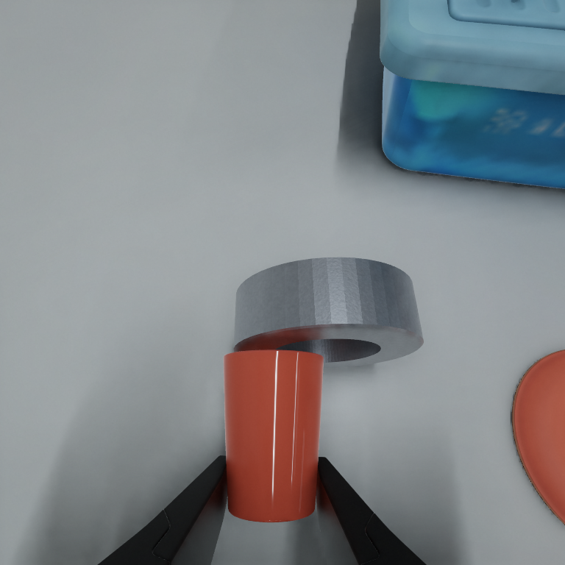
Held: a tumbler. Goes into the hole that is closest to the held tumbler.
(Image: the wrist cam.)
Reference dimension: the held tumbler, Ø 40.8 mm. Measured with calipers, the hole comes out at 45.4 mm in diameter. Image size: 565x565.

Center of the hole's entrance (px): (326, 352)
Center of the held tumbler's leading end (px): (273, 357)
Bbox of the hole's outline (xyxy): [272, 338, 380, 362]
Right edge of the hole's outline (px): (379, 350)
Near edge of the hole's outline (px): (329, 338)
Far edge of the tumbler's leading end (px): (277, 363)
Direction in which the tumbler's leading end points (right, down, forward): [0.00, -0.94, 0.35]
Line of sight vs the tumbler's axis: 82.2°

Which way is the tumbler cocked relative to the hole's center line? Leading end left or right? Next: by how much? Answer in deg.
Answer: 1.3° right

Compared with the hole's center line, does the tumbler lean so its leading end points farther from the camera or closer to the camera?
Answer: Closer

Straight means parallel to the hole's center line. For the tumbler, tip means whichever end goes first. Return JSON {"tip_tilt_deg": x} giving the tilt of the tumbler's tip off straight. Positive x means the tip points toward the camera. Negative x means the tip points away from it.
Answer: {"tip_tilt_deg": 3.7}

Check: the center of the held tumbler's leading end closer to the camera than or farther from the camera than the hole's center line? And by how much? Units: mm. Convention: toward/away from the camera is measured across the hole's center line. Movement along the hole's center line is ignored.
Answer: 6 mm closer
